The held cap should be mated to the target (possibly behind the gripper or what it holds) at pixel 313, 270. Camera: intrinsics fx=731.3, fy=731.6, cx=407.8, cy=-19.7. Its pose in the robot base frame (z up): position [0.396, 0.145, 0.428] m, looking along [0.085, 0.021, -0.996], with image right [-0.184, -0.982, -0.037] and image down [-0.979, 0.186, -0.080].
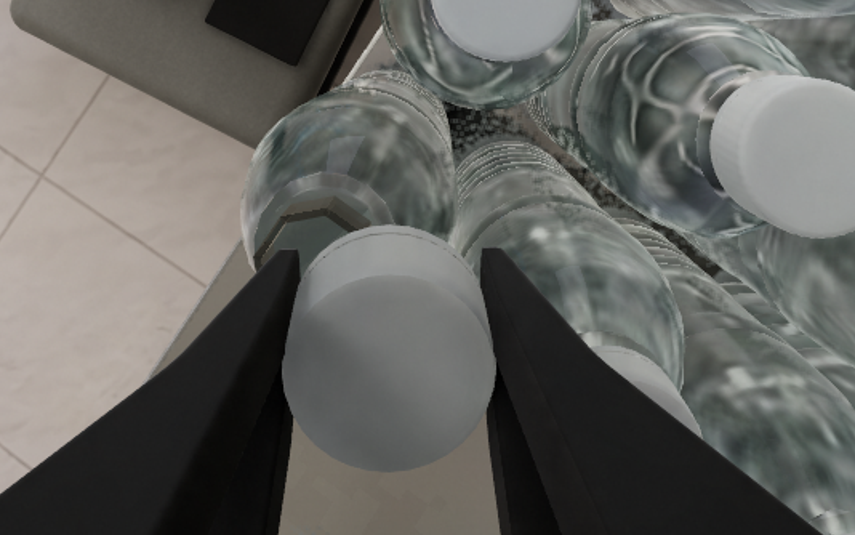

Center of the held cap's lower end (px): (389, 315)
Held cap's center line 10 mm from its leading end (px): (389, 356)
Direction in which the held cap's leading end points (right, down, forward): [-0.03, -0.10, 0.99]
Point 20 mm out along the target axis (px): (292, 310)
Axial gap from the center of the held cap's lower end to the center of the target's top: 26.6 mm
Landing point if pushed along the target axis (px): (398, 261)
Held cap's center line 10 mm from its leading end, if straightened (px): (384, 343)
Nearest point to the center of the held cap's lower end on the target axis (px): (284, 326)
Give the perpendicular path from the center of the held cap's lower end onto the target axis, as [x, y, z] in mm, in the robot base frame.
[1.0, 15.7, 0.0]
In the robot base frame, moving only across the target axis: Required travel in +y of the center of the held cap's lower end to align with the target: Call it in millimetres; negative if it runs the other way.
15.7
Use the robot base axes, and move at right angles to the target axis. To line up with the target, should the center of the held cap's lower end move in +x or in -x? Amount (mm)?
+x, 1.0 mm
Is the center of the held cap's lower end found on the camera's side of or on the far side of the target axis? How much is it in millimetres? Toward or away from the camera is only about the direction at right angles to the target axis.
Camera's side, 7.0 mm
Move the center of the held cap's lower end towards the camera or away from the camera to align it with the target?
Away
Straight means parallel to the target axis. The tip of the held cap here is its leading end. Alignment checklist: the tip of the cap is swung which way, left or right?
left
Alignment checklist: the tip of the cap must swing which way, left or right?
right
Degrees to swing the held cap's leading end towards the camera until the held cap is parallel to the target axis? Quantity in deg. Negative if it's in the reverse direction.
-9
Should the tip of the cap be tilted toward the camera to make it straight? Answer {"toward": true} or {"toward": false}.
{"toward": false}
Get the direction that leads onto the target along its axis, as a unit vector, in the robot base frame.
[0.00, 0.00, -1.00]
